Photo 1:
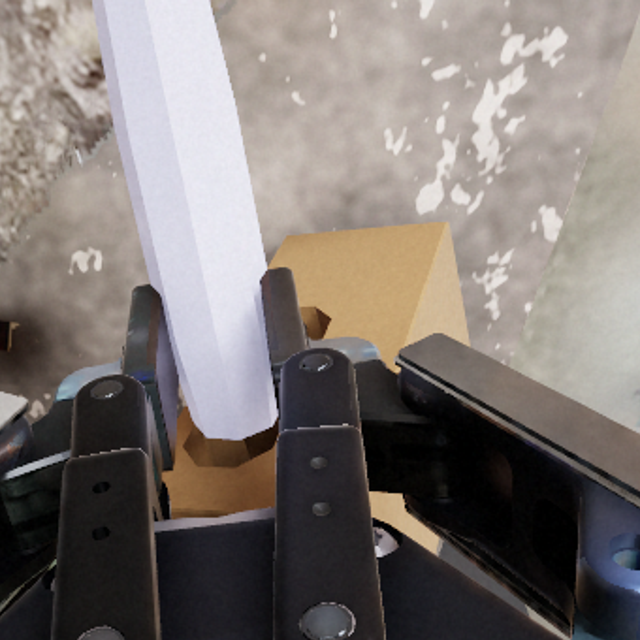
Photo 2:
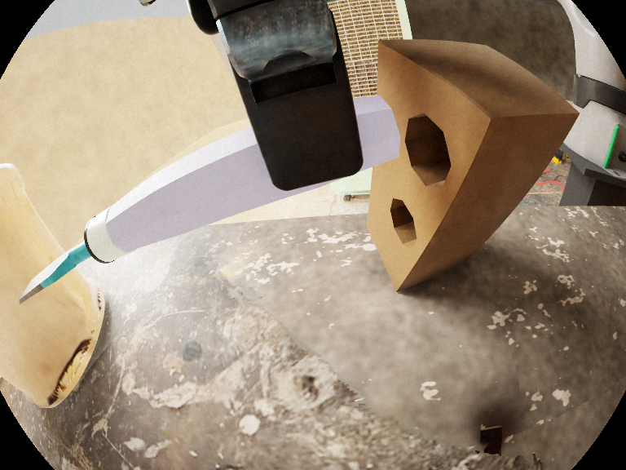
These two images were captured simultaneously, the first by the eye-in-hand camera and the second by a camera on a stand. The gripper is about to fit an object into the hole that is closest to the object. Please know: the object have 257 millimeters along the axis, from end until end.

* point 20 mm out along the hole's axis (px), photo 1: (209, 365)
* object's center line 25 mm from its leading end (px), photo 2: (303, 150)
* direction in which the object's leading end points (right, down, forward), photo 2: [0.95, -0.30, -0.07]
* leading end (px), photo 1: (237, 414)
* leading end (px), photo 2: (385, 128)
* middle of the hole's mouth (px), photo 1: (233, 434)
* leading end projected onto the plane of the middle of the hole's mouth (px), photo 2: (416, 122)
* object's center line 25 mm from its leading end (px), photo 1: (216, 314)

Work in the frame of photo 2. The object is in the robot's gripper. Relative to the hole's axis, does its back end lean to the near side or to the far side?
far side

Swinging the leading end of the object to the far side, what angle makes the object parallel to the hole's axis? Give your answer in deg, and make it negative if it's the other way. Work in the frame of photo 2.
6
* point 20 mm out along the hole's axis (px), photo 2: (368, 165)
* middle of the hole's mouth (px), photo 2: (425, 151)
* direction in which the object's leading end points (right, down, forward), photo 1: [0.19, 0.86, 0.46]

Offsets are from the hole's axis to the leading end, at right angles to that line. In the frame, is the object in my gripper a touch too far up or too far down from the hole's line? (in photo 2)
up
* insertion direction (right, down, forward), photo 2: [0.95, -0.31, 0.03]

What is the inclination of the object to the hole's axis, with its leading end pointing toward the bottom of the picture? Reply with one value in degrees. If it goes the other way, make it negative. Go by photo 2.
-1
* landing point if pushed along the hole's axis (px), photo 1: (251, 453)

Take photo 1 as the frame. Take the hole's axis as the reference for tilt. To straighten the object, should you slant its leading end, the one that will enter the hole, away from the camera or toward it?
away

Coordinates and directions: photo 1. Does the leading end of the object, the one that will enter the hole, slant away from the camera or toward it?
toward
